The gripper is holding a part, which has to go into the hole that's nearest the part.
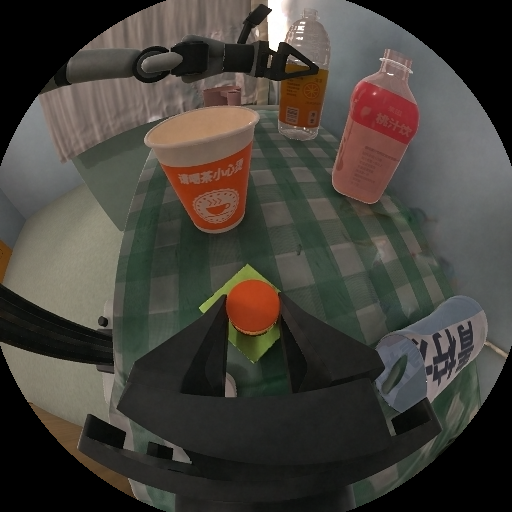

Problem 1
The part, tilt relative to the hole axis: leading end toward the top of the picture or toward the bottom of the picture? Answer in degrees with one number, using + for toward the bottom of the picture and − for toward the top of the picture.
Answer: -3
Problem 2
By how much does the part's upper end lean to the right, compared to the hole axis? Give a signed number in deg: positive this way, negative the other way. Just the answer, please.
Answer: 0
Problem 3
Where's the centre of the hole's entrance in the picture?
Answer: (253, 312)
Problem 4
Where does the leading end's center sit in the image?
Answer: (253, 310)
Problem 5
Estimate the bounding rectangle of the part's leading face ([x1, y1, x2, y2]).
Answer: [228, 286, 277, 334]
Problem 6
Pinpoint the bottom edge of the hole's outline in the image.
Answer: (253, 336)
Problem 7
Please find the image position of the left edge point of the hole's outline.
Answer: (228, 311)
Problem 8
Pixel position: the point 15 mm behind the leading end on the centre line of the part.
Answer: (252, 305)
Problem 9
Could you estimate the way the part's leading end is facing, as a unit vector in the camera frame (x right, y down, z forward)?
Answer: [-0.01, 0.47, 0.88]
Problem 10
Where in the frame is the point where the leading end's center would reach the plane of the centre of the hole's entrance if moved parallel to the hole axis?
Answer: (253, 312)
